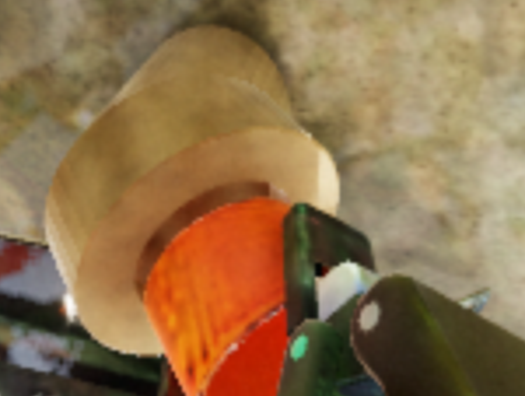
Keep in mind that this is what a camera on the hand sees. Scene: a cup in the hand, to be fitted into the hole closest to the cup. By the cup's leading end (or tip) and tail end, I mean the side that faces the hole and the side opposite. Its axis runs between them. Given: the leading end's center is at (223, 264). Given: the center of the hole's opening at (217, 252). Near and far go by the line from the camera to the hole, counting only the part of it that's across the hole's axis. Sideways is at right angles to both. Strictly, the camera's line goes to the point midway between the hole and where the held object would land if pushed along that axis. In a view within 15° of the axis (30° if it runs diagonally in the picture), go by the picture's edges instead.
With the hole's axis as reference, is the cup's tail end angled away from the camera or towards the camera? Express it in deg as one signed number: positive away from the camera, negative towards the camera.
1
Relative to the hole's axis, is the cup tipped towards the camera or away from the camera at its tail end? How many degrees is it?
away, 1°
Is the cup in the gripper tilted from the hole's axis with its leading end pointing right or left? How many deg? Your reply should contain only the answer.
0°
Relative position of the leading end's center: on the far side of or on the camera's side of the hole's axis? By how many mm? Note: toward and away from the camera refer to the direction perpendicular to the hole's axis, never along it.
camera's side, 3.2 mm
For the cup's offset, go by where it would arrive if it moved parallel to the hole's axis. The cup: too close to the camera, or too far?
Too close
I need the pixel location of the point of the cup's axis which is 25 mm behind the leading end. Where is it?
(272, 333)
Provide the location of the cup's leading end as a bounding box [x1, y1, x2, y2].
[142, 194, 297, 327]
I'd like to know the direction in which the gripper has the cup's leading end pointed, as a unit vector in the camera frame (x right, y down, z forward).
[-0.45, -0.55, 0.70]
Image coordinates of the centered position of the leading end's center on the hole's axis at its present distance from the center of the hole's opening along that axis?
(229, 268)
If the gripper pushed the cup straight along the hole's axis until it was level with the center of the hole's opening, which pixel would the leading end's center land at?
(212, 248)
